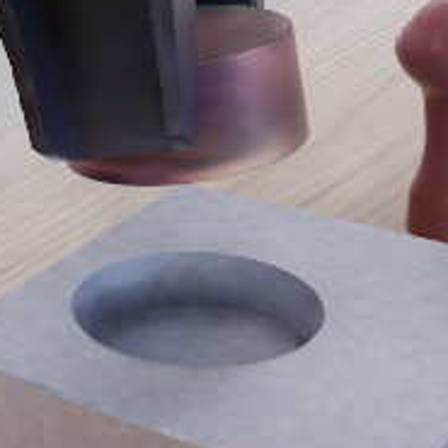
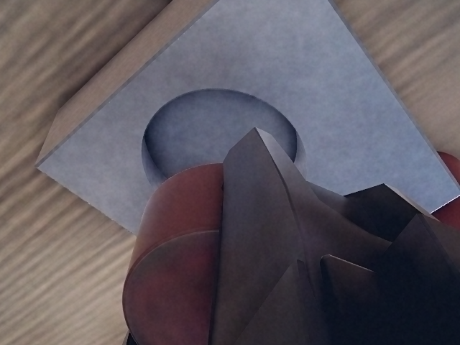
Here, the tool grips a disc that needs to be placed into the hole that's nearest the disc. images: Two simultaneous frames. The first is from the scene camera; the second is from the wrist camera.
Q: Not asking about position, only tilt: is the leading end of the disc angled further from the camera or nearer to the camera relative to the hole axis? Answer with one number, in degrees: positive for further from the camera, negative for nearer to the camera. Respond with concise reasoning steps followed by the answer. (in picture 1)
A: Leading end at (185, 146)
10 mm back along its center line: (175, 85)
If it were straight, that would be at (181, 86)
The difference has a component of 1.4 px further from the camera
At about 2.21 px/mm, that's 1.4 / 2.21 = 0.6 mm
Its rear end leans asin(0.6 / 10) = 3° that way, so its leading end points nearer to the camera
So: -3
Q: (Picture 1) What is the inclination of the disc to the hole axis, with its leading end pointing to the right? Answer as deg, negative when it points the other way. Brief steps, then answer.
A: Leading end at (185, 146)
10 mm back along its center line: (175, 85)
If it were straight, that would be at (181, 86)
The difference has a component of 6.6 px to the left
At about 6.57 px/mm, that's 6.6 / 6.57 = 1.0 mm
Its rear end leans asin(1.0 / 10) = 6° that way, so its leading end points to the right
So: +6
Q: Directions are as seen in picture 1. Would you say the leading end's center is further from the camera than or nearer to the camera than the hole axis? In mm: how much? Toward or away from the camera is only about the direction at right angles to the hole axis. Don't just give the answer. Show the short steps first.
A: Picture 1: leading end at (185, 146), hole at (195, 305)
Picture 2: leading end at (241, 249), hole at (227, 166)
Let g be the gap along the axis, d the offset away from picture 1's camera, and s the offset to the right in picture 1
s ≈ -0.1 mm
In picture 1 it looks 24.3 mm out along the axis: 0.88 g + 0.48 d = 24.3
In picture 2 it looks 15.7 mm out along the axis: 0.57 g - 0.76 d + 0.3 s = 15.7
Solving: g = 27.6 mm, d = 0.0 mm
So: 0.0 mm
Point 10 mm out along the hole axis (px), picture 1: (192, 249)
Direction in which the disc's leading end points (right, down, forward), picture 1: [0.16, 0.94, 0.30]
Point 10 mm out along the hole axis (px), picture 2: (231, 192)
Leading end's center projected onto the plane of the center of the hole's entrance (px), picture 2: (226, 166)
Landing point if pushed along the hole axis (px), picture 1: (195, 304)
